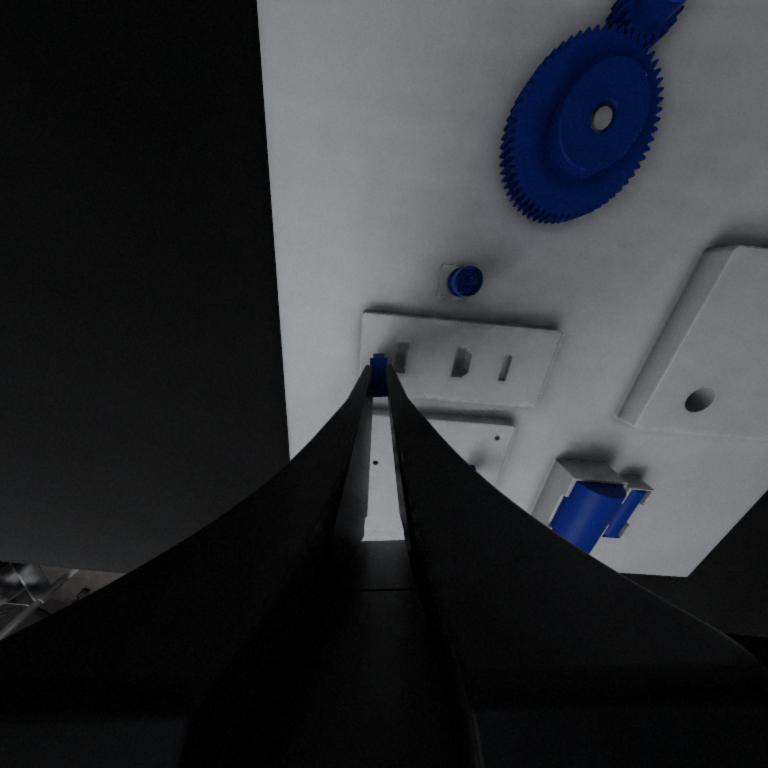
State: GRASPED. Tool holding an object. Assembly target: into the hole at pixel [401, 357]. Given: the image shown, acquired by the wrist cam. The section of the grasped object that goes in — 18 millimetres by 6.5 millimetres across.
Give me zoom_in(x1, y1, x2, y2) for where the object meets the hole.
zoom_in(340, 300, 440, 400)
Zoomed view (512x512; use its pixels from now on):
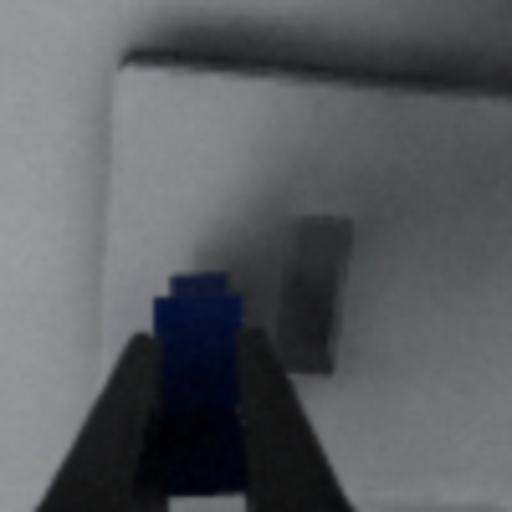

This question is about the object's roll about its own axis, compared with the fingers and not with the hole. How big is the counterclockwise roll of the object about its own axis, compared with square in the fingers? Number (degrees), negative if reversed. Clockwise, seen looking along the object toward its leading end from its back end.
0

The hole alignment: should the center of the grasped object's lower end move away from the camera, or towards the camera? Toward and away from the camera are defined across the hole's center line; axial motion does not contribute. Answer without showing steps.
towards

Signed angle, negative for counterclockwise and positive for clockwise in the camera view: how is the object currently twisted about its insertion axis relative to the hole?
-8°

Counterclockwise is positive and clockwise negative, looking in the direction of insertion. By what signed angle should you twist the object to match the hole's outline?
-8°

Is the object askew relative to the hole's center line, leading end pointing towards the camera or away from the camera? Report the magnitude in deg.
7 deg towards

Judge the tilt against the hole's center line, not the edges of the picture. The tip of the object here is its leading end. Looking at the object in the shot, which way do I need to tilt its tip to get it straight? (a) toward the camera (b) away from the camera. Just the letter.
b

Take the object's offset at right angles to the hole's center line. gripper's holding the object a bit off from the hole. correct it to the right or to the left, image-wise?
to the right
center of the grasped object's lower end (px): [203, 344]
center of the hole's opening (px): [313, 296]
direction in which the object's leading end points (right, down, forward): [-0.01, -0.48, 0.87]
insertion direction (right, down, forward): [0.01, -0.38, 0.93]
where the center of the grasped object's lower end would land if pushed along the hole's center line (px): [204, 338]
